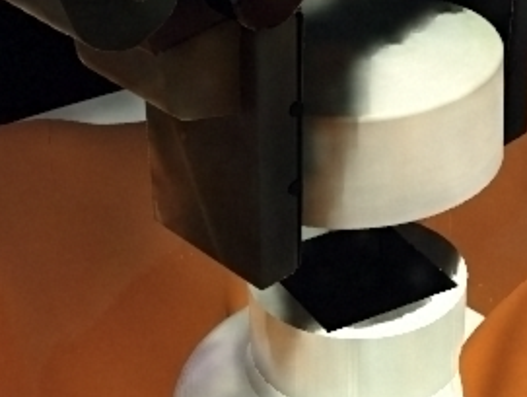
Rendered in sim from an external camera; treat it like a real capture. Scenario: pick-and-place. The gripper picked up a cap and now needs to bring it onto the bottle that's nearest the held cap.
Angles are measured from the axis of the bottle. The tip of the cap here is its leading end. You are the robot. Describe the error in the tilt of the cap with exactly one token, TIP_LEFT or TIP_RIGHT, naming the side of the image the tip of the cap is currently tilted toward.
TIP_RIGHT
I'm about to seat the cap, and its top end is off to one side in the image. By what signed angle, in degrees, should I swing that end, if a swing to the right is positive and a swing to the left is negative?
2.3°
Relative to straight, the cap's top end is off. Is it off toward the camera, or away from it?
away
